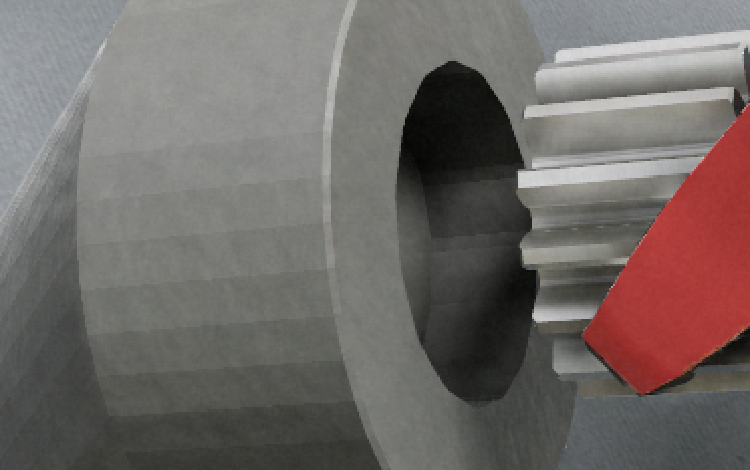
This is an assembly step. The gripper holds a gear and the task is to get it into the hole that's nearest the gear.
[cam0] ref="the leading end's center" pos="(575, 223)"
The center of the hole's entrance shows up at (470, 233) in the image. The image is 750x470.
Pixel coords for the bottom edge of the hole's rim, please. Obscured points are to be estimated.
(486, 407)
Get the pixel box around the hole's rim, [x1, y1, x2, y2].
[396, 60, 536, 407]
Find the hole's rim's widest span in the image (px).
348 px
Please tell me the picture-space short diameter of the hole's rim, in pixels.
136 px
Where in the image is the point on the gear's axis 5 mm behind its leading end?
(614, 220)
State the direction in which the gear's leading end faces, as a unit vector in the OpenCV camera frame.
[-0.93, 0.09, 0.37]
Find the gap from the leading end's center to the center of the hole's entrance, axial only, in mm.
14.1 mm
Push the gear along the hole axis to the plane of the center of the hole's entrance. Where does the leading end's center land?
(469, 233)
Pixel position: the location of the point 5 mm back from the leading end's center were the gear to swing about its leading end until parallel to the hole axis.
(614, 220)
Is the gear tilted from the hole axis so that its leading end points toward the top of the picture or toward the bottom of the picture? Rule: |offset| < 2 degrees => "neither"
neither
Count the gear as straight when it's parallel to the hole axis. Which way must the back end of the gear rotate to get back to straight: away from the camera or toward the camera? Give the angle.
Toward the camera, 2°
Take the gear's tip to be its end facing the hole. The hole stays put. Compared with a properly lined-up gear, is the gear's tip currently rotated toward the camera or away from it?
The tip is rotated 2° toward the camera.
